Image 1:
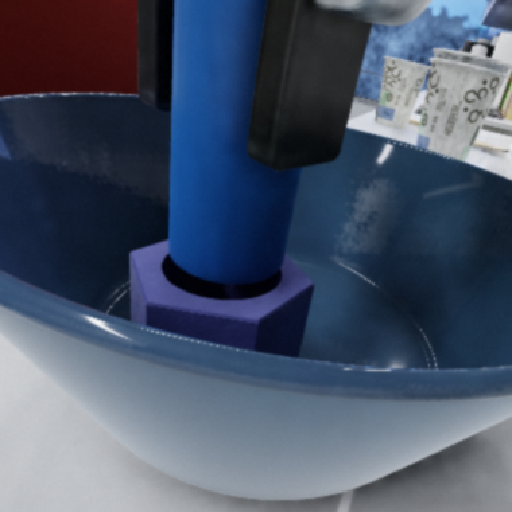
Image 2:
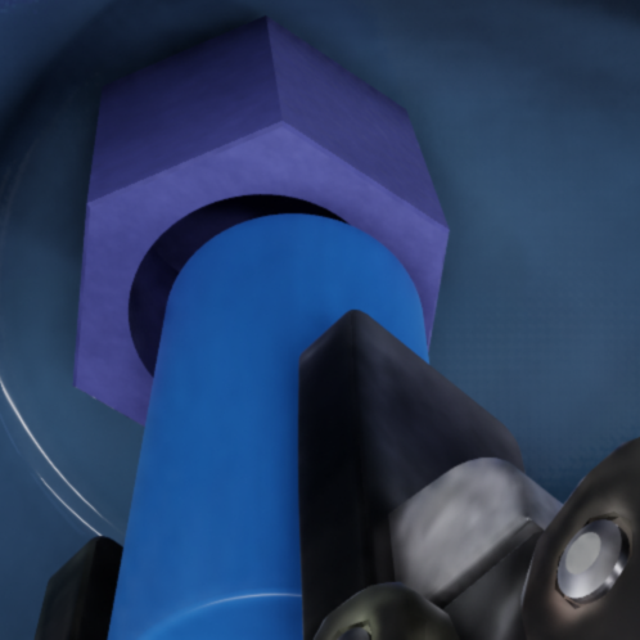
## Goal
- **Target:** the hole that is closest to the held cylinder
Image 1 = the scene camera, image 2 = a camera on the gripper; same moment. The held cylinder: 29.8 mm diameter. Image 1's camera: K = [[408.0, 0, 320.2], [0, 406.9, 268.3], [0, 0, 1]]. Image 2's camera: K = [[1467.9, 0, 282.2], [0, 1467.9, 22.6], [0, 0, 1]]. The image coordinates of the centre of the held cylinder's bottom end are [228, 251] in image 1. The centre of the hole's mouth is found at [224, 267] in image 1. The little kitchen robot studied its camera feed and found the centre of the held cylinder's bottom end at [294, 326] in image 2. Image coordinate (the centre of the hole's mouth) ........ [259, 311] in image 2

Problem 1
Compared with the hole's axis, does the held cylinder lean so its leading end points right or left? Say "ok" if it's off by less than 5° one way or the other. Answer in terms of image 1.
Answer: ok

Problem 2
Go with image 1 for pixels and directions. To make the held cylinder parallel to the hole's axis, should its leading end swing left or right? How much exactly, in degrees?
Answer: 0°

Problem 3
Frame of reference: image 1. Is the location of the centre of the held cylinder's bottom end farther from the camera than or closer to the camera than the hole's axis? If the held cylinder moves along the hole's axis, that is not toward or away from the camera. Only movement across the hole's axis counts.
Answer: Farther

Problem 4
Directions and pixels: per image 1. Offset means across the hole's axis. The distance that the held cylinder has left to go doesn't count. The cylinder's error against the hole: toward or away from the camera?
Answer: Away

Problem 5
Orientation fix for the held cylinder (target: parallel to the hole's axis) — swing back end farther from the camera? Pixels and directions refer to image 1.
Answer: Yes

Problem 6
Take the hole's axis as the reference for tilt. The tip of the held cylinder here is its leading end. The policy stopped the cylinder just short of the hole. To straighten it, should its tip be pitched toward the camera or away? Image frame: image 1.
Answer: Its tip should be pitched toward the camera.

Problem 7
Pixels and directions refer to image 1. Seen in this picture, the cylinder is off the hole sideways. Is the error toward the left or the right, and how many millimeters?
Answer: Toward the right, 0.7 mm

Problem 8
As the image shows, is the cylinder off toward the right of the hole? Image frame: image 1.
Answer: Yes
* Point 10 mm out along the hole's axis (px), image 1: [227, 232]
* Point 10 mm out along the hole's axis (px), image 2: [263, 359]
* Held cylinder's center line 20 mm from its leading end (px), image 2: [291, 432]
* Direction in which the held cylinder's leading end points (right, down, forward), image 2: [0.02, -0.35, 0.94]
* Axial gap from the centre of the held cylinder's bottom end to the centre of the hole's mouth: 2.7 mm
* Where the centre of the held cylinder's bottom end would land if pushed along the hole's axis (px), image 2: [292, 313]
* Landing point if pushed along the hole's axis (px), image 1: [227, 260]
